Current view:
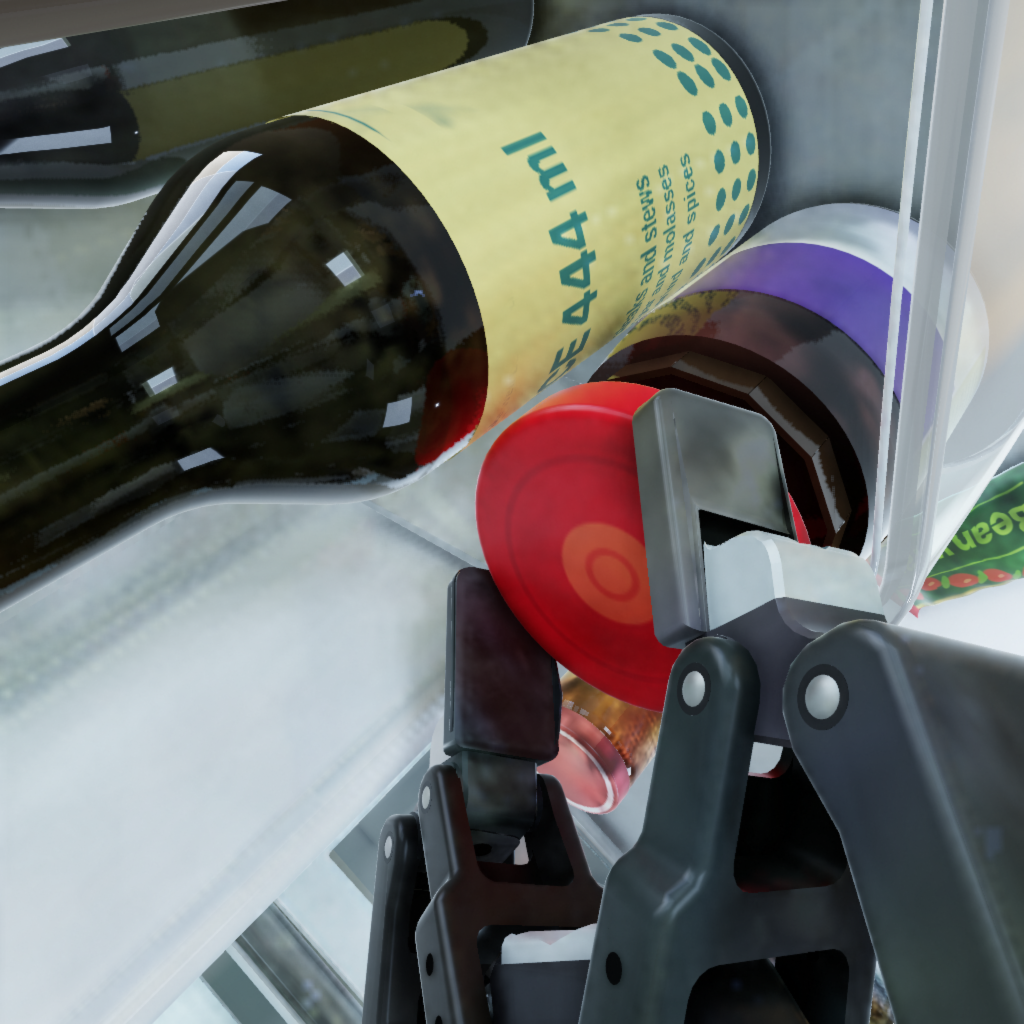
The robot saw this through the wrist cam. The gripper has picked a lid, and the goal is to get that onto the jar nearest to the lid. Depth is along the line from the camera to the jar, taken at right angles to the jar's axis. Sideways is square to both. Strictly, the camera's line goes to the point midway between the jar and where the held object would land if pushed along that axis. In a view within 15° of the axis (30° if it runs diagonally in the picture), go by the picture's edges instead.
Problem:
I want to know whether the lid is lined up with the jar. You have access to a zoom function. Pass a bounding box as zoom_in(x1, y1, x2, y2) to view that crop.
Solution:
zoom_in(390, 310, 880, 800)
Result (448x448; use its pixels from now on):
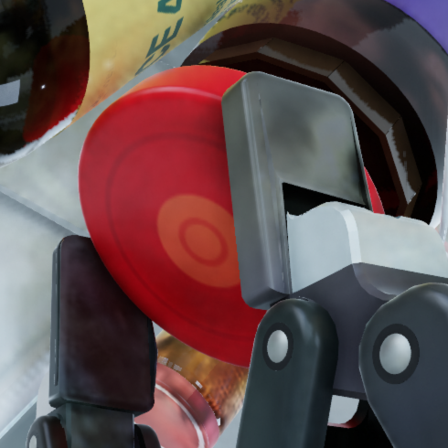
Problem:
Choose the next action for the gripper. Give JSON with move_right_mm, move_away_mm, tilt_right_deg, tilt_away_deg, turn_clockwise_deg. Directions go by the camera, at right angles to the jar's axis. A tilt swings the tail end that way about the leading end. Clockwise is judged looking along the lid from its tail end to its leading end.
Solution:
{"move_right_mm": 0.7, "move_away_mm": 0.1, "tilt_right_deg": 0, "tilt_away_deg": 4, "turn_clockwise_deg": 0}
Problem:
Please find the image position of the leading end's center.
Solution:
(230, 213)
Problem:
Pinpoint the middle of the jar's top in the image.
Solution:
(271, 177)
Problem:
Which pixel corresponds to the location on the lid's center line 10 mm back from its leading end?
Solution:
(205, 239)
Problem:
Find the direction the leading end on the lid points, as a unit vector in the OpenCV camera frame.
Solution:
[0.59, -0.48, 0.65]
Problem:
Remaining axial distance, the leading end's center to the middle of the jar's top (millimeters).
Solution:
15.4 mm
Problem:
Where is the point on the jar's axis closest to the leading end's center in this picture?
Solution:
(233, 215)
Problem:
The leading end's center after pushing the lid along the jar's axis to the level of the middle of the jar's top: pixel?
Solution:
(268, 175)
